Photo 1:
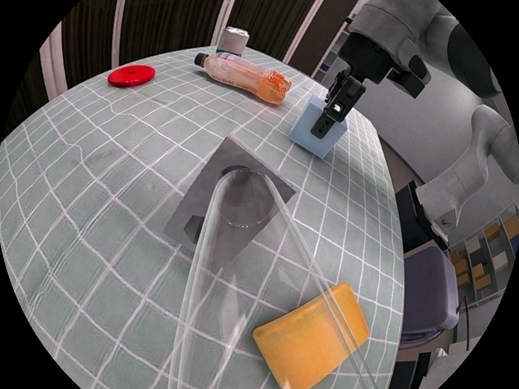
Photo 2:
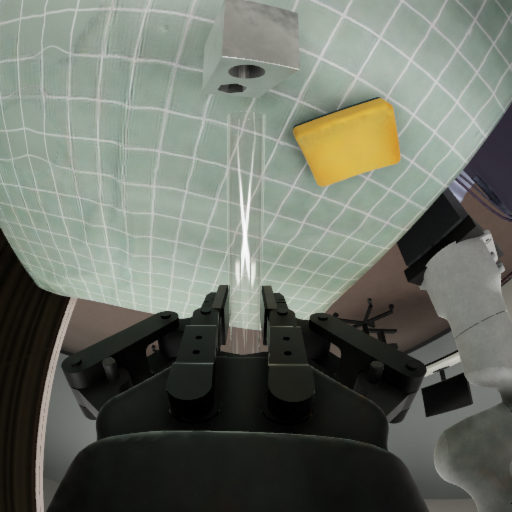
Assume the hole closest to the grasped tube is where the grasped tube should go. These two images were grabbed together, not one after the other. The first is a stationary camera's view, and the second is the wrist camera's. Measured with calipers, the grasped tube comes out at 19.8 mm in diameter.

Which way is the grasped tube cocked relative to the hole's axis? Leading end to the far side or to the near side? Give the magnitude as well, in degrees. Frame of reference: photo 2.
1 degree to the near side

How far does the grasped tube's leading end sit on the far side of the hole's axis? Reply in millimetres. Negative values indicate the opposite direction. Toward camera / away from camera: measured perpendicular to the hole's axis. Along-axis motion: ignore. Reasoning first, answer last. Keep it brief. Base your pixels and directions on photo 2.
Photo 2: leading end at [246, 115], hole at [246, 72]
Photo 1: leading end at [245, 199], hole at [237, 186]
Let g be the gap along the axis, d the offset away from photo 2's camera, and s the offset to the right in photo 2
s ≈ 0.3 mm
In photo 2 it looks 23.6 mm out along the axis: 0.91 g + 0.4 d = 23.6
In photo 1 it looks 3.9 mm out along the axis: 0.32 g + 0.89 d + 0.32 s = 3.9
Solving: g = 28.6 mm, d = -6.0 mm
Answer: -6.0
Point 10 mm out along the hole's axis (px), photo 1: [237, 194]
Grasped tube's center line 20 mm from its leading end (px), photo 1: [249, 237]
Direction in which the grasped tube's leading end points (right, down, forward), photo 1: [-0.11, -0.37, 0.92]
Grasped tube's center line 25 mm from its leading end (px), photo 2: [245, 160]
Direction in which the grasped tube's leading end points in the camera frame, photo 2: [0.02, -0.94, -0.33]
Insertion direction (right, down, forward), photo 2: [0.01, -0.95, -0.31]
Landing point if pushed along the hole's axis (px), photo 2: [247, 67]
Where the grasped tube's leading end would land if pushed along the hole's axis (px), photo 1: [242, 175]

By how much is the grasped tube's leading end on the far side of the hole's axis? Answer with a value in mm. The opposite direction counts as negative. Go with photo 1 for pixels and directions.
-5.5

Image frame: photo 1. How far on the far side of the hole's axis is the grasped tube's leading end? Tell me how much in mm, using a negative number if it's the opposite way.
-5.5

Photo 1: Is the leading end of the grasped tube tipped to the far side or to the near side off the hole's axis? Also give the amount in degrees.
1 degree to the near side

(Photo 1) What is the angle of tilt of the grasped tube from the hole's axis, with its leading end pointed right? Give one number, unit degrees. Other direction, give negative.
+1
